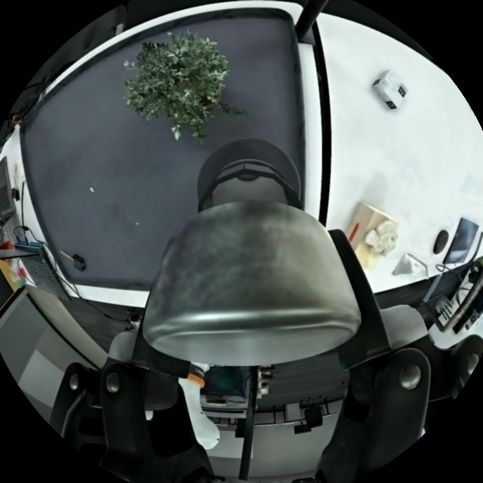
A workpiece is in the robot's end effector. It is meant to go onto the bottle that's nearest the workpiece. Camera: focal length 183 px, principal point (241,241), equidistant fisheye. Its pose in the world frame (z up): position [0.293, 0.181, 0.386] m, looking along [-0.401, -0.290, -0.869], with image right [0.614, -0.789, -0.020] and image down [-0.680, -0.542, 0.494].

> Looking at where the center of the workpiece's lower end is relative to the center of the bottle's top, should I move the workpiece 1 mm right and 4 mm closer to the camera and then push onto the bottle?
No. Swing the workpiece's tail end 16° closer to the camera, pivoting on its leading end. Then make that move, and push it straight on.
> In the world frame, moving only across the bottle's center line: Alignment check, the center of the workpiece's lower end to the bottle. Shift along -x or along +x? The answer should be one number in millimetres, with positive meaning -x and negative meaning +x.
-4
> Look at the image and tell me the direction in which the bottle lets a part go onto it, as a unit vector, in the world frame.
[0.00, 0.00, -1.00]
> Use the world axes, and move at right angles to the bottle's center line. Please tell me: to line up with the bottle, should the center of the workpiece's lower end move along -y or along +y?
+y
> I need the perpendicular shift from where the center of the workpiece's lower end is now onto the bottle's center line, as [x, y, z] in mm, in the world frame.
[3.7, 2.2, 0.0]
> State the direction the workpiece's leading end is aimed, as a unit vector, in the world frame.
[0.19, 0.20, -0.96]
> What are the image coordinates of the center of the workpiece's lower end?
(249,273)
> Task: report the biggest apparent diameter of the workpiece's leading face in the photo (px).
169
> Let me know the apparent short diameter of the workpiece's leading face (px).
107
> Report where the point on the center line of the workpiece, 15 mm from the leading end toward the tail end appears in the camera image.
(252,321)
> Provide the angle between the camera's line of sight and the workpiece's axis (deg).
56
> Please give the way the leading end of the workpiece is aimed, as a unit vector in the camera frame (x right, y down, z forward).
[-0.02, -0.71, 0.70]
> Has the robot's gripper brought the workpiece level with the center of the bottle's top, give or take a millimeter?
no
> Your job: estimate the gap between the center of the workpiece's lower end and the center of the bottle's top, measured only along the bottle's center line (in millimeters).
25
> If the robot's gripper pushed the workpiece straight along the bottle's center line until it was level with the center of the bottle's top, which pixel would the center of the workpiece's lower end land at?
(248,233)
